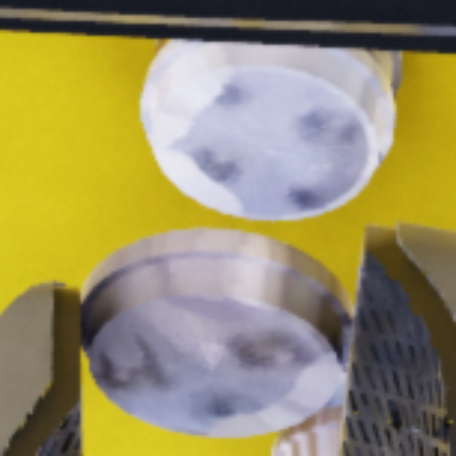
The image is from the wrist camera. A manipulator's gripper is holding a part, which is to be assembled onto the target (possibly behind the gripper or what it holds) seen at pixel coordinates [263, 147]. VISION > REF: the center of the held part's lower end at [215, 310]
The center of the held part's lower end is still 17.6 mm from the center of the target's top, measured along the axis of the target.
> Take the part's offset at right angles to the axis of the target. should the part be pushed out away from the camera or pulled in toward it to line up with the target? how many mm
pulled in toward the camera, 4 mm

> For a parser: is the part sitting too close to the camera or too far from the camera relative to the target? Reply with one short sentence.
It is too far from the camera.

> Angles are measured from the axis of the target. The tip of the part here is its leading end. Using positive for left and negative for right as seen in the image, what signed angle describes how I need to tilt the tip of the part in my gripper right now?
-3°

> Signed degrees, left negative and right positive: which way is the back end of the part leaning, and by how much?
+3°
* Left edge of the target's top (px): [148, 134]
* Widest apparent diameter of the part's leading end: 274 px
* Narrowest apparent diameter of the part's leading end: 162 px
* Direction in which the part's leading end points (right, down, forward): [0.10, -0.67, 0.73]
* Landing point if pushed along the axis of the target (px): [230, 172]
